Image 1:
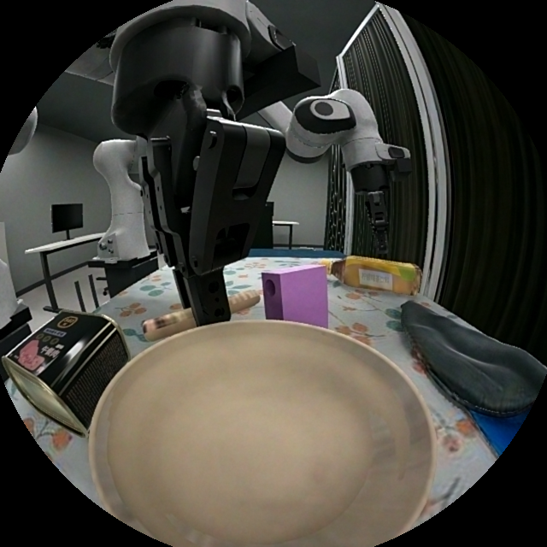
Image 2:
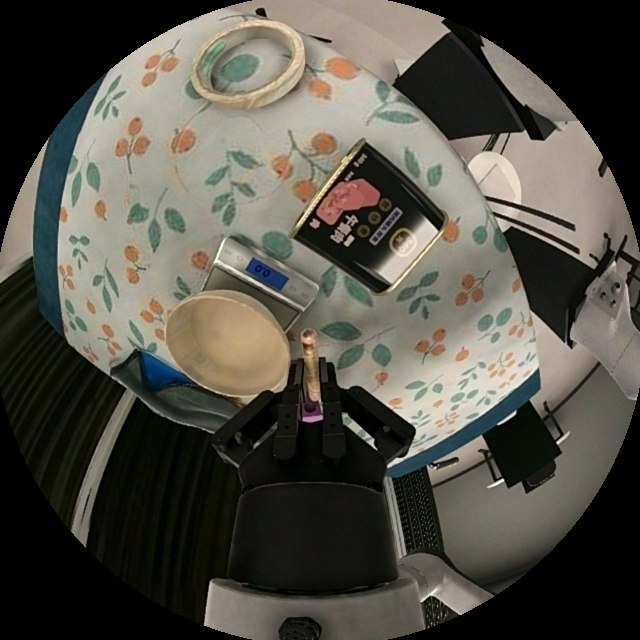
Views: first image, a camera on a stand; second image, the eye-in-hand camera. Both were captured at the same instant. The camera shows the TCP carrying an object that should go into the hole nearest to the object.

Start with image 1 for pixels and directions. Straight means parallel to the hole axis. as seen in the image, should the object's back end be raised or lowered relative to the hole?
it should be raised.
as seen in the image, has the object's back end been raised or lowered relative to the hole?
it's been lowered.
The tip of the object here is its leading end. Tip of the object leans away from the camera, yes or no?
Yes
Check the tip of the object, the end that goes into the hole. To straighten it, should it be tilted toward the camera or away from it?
Toward the camera
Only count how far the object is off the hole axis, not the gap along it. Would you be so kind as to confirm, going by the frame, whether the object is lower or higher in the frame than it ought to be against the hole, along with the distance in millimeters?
Lower, 3.9 mm
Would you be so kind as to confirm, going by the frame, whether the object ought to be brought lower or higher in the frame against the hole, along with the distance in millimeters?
Higher, 3.9 mm
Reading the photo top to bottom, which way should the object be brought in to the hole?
Toward the top
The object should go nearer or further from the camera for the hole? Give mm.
Nearer, 7.6 mm.
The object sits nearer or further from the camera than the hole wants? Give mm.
Further, 7.6 mm.
